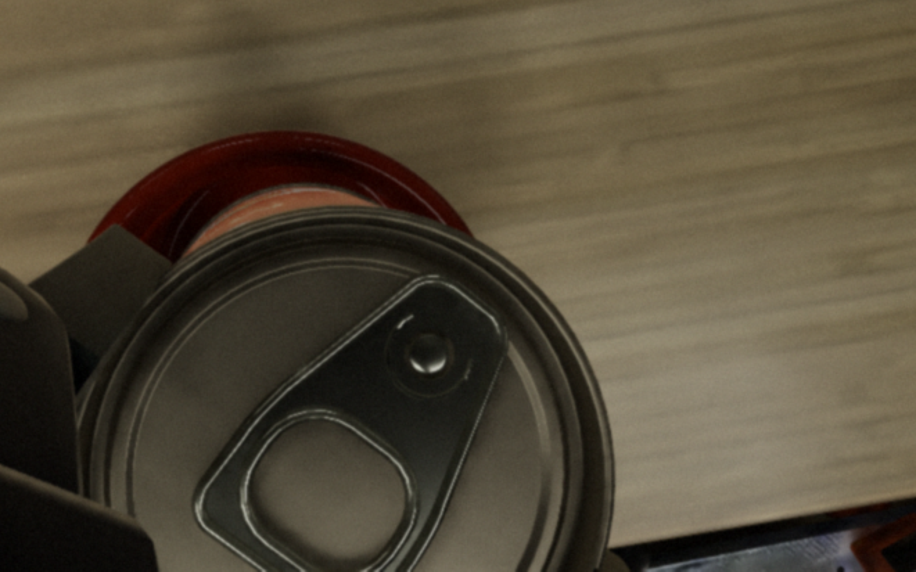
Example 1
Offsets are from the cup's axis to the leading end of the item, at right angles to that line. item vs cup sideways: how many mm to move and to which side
3.8 mm, left

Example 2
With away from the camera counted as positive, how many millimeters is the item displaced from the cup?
-9.8 mm

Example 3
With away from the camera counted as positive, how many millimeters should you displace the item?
9.8 mm

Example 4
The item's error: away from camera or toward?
Toward the camera.

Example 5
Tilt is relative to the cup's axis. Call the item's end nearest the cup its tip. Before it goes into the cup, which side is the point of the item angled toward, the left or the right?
It's angled toward the left.

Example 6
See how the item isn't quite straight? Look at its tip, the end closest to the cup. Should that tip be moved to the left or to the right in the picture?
Right

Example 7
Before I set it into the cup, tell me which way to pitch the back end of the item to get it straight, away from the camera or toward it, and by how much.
Away from the camera by 4°

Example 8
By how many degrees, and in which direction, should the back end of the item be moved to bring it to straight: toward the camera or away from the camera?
4°, away from the camera
